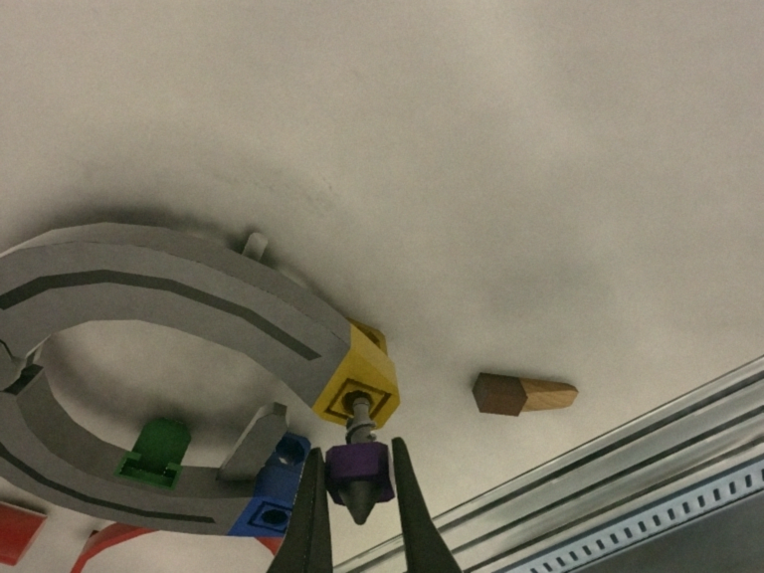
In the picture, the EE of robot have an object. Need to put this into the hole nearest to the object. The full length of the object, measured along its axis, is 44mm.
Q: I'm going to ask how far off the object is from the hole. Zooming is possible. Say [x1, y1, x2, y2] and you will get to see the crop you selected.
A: [320, 340, 440, 460]
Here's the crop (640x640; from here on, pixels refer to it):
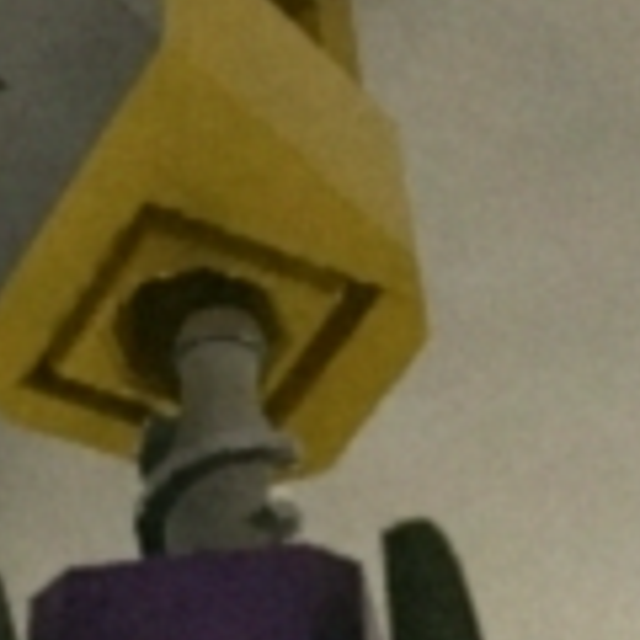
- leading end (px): x=220, y=325
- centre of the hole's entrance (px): x=196, y=338
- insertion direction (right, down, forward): [-0.08, -0.49, 0.87]
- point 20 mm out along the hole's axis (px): x=203, y=562
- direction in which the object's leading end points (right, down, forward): [-0.03, -0.64, 0.77]
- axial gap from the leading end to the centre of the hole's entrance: 2 mm
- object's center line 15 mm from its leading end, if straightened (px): x=227, y=491
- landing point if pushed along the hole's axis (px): x=219, y=301
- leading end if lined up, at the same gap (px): x=197, y=361
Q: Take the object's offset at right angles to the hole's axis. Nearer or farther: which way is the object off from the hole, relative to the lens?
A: Nearer
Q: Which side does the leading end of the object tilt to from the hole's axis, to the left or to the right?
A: right
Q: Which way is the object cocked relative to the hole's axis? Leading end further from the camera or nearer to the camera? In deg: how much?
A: nearer, 10 degrees
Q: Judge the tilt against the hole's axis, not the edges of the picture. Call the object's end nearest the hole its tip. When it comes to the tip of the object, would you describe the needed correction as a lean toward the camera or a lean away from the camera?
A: Away
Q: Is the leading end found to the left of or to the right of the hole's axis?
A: right
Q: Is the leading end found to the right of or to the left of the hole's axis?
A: right
